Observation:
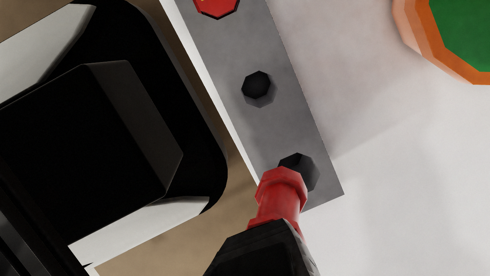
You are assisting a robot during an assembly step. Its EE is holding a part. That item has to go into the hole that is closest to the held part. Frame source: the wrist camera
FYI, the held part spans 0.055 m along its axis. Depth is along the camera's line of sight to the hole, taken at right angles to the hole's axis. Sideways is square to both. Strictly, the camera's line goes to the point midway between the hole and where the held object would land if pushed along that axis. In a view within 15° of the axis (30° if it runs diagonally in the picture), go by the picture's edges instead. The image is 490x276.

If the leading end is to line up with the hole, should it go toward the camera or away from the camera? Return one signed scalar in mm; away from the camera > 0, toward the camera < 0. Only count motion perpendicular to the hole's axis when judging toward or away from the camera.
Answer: 8.9
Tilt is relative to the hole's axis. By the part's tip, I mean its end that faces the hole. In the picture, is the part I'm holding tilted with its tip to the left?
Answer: No
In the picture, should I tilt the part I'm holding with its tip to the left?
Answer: Yes
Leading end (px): (282, 187)
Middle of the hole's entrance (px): (297, 175)
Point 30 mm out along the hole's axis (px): (310, 200)
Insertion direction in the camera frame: [-0.04, -0.25, 0.97]
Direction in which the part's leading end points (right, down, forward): [0.17, -0.33, 0.93]
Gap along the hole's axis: 26.7 mm
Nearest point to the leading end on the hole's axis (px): (308, 197)
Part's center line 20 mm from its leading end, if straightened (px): (290, 209)
